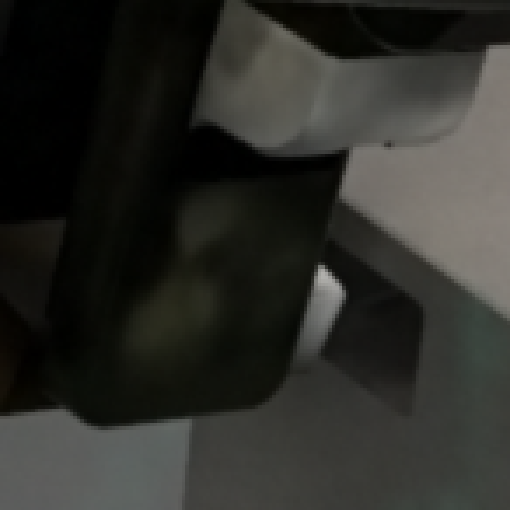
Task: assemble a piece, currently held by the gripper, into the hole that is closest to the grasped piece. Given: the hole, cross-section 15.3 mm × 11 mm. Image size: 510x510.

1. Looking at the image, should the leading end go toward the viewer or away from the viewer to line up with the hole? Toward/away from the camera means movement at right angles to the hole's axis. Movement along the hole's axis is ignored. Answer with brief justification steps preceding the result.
Leading end at (281, 284), hole at (357, 320)
Gap along the axis ≈ 4.7 mm
Pushed straight in, it lands at (326, 268)
Its miss has a component of 11.3 px away from the viewer
Scale that way ≈ 7.24 px/mm
Offset = 11.3 / 7.24 = 1.6 mm
=> Toward
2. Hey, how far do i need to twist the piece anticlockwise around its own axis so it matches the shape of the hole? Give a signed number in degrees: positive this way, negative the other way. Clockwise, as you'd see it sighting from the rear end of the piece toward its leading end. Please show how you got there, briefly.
Across its leading end, its midline runs from (262, 326) to (300, 241)
Matched to the hole, that would run from (268, 332) to (294, 236)
So it's rolled about 10° clockwise
=> +10
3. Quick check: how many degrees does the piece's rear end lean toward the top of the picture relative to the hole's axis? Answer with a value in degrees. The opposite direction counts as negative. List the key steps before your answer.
Leading end at (281, 284)
20 mm back along its center line: (87, 308)
If it were straight, that would be at (81, 352)
The difference has a component of 39.5 px toward the top of the picture
At about 12.89 px/mm, that's 39.5 / 12.89 = 3.1 mm
Its rear end leans asin(3.1 / 20) = 9° that way, so its leading end points toward the bottom of the picture
=> +9
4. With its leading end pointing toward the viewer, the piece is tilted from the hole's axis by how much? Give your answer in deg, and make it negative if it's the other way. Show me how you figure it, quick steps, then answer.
If it were straight, the piece would be seen about 55° from end-on
It's seen about 49° from end-on
Its rear end leans 55 - 49 = 6° toward the viewer, so its leading end points away from the viewer
=> -6
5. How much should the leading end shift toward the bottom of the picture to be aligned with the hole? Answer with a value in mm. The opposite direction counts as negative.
+4.7
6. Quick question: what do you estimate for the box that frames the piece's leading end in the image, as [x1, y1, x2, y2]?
[216, 191, 347, 377]
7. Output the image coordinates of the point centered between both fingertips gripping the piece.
(90, 352)
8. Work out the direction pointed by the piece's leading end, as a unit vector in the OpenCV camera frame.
[0.66, -0.12, 0.74]
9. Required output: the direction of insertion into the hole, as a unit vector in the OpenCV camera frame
[0.69, -0.29, 0.66]
